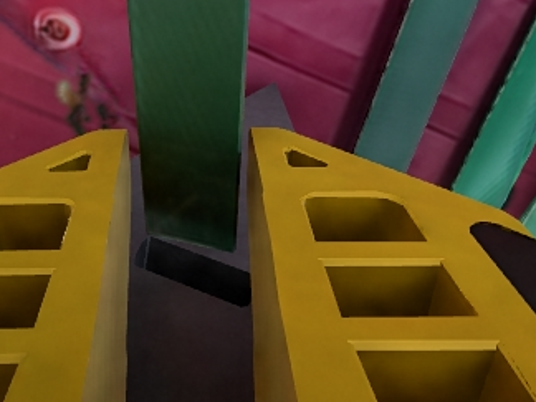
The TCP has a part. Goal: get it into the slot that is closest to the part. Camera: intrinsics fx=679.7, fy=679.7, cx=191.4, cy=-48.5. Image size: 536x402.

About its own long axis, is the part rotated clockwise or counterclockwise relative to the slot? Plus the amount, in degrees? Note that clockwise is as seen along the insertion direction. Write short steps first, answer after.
Across its leading end, its midline runs from [146, 229] to [235, 254]
Matched to the slot, that would run from [146, 229] to [235, 254]
So it's rolled about 0°
Answer: 0 degrees

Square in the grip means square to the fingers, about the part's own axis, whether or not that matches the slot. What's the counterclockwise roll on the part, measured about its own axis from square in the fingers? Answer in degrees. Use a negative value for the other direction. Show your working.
Across its leading end, its midline runs from [146, 229] to [235, 254]
Square in the fingers, that would run from [143, 243] to [237, 240]
So it's rolled about 20° clockwise
Answer: -20

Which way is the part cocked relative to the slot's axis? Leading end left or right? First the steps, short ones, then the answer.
Leading end at [190, 241]
30 mm back along its center line: [181, 86]
If it were straight, that would be at [221, 71]
The difference has a component of 35.6 px left
At about 7.74 px/mm, that's 35.6 / 7.74 = 4.6 mm
Its back end leans asin(4.6 / 30) = 9° that way, so its leading end points right
Answer: right

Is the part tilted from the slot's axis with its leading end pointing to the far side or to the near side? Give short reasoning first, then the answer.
Leading end at [190, 241]
30 mm back along its center line: [181, 86]
If it were straight, that would be at [221, 71]
The difference has a component of 18.5 px to the near side
At about 4.3 px/mm, that's 18.5 / 4.3 = 4.3 mm
Its back end leans asin(4.3 / 30) = 8° that way, so its leading end points to the far side
Answer: far side

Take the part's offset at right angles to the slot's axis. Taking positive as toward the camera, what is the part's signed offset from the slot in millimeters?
+5.8 mm

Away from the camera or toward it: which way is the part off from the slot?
toward

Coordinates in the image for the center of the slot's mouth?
[195, 270]

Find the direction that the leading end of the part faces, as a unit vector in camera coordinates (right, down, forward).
[0.04, 0.87, 0.50]

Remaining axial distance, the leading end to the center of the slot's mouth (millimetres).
11.7 mm

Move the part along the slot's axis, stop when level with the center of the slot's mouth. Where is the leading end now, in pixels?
[180, 297]
